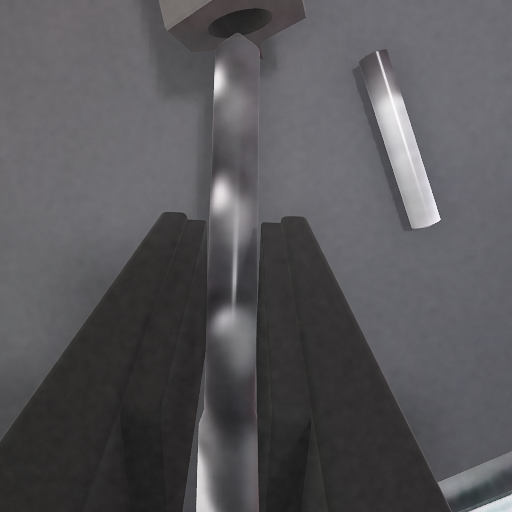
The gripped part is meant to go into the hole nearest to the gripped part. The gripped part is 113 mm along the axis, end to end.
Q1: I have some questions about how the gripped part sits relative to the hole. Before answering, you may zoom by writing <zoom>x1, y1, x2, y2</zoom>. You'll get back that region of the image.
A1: <zoom>90, 0, 360, 270</zoom>
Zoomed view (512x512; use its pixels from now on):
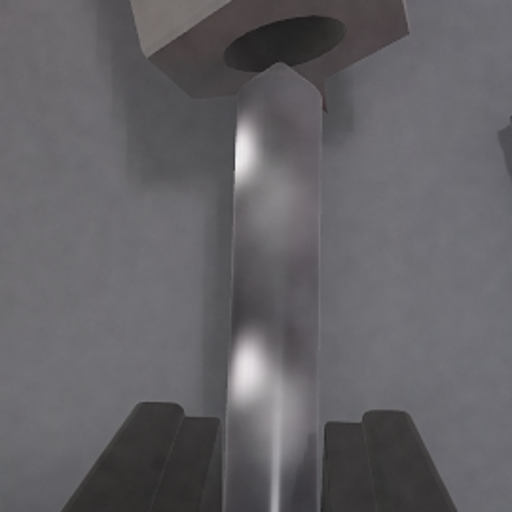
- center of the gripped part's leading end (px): (280, 65)
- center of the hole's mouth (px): (284, 45)
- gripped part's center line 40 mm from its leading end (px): (271, 483)
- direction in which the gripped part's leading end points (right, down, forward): [0.02, -0.99, 0.11]
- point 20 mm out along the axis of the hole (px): (331, 264)
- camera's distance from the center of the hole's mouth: 8.8 cm
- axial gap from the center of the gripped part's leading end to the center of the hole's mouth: 0.5 mm
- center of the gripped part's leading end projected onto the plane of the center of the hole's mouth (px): (279, 59)

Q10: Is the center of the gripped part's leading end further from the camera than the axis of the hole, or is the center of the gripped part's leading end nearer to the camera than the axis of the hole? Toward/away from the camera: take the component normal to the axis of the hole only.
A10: further

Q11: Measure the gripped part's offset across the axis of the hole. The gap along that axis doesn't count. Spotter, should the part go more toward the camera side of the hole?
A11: Yes

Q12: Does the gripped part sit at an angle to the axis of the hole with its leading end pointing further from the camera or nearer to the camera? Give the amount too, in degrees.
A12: further, 14°

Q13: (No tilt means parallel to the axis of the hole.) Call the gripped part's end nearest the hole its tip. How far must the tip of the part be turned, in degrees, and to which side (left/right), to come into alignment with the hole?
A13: 12 degrees, left
